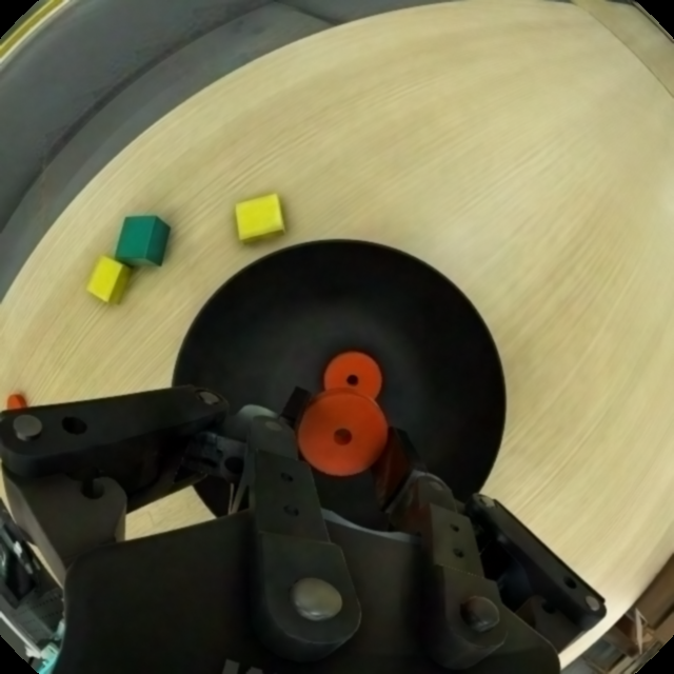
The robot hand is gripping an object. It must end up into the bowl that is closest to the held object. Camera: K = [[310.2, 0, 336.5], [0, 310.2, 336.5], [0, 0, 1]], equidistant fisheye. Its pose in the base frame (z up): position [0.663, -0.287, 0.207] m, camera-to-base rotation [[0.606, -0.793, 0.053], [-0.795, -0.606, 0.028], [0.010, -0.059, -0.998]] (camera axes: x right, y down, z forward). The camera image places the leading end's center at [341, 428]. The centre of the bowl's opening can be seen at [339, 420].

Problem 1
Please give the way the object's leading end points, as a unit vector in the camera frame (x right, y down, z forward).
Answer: [-0.02, -0.06, 1.00]

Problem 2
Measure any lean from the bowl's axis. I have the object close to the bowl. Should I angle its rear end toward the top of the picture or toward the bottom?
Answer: Top

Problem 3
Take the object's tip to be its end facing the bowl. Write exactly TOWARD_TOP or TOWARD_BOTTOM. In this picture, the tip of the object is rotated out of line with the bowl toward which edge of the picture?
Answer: TOWARD_TOP

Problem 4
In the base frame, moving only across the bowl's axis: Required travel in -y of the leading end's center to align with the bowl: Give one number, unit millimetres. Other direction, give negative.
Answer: -1.4

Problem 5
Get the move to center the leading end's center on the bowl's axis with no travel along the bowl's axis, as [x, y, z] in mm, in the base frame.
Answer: [0.8, 1.4, 0.0]

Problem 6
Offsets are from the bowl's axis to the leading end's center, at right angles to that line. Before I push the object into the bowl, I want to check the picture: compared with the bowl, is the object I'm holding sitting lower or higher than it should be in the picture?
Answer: lower

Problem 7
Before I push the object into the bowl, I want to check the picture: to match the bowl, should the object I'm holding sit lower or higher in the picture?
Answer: higher

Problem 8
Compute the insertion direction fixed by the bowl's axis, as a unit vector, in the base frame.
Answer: [0.00, 0.00, -1.00]

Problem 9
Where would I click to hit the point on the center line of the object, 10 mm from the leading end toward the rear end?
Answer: [342, 436]

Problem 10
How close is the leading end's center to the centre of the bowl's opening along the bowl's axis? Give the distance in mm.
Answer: Hard to tell from nearly end-on: about 3 to 18 mm. A look from the side would settle it.

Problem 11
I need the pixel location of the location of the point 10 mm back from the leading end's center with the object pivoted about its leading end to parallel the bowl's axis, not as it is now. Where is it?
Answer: [342, 433]

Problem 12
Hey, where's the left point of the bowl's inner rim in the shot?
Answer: [172, 413]

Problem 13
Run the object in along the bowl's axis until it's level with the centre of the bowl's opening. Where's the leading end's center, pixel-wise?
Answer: [341, 423]

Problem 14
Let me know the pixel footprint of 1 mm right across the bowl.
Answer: 2.2
